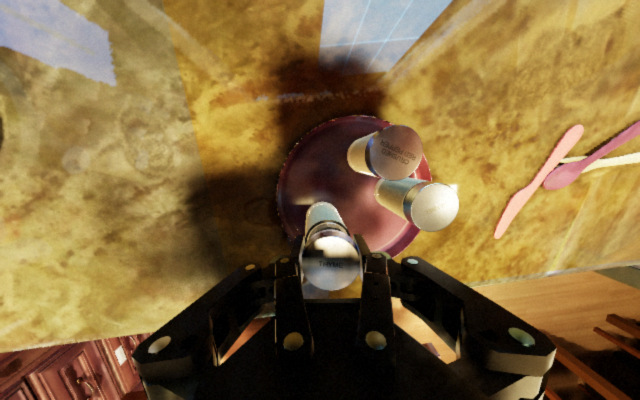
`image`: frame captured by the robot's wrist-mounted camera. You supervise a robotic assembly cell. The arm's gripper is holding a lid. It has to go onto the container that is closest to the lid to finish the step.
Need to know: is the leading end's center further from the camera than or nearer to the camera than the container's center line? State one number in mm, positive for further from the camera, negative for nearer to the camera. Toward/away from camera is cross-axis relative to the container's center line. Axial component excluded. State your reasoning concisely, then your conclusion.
Leading end at (330, 255), container at (329, 247)
Gap along the axis ≈ 17.8 mm
Pushed straight on, it lands at (328, 245)
Its miss has a component of 1.7 px nearer to the camera
Scale that way ≈ 1.05 px/mm
Offset = 1.7 / 1.05 = 1.6 mm
Answer: -1.6

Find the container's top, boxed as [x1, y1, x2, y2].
[307, 227, 350, 266]

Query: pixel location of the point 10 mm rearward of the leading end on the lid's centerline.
(330, 262)

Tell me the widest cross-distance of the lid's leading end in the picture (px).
56 px

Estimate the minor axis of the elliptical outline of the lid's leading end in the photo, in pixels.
51 px

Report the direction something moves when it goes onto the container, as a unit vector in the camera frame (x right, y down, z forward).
[-0.06, -0.21, 0.98]

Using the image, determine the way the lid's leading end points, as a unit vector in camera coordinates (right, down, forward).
[0.03, -0.19, 0.98]

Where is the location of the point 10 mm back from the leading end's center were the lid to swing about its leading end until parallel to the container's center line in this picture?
(331, 262)
